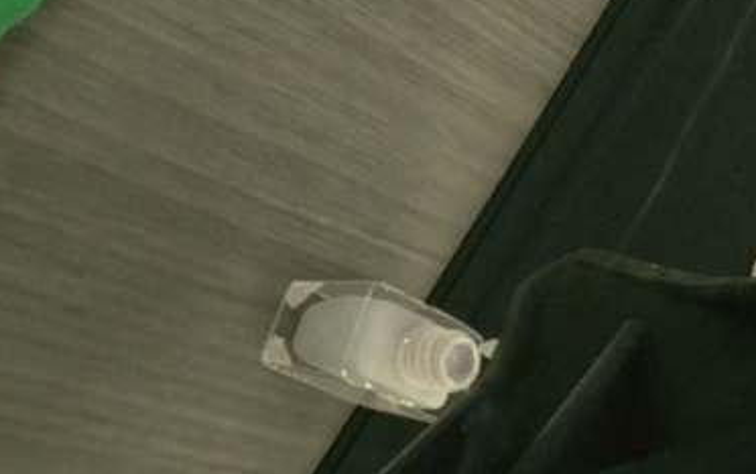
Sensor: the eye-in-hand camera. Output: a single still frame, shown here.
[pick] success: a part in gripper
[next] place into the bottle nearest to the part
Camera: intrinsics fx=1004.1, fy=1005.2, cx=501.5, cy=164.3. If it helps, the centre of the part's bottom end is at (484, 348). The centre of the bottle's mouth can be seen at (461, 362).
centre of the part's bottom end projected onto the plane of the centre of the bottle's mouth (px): (478, 347)
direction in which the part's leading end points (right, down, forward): [-0.55, 0.09, 0.83]
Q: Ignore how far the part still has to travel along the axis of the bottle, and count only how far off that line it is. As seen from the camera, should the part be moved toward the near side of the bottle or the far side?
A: near
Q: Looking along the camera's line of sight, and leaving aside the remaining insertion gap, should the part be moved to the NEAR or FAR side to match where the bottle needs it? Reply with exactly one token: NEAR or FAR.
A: NEAR
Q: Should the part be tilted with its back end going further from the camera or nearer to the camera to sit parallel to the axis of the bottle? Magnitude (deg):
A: Hard to tell from this view: probably between 15 deg nearer and 18 deg further. A closer look or another angle would help.
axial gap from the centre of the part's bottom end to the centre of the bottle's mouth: 1.5 mm
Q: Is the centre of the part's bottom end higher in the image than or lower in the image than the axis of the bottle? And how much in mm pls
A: higher, 3.1 mm
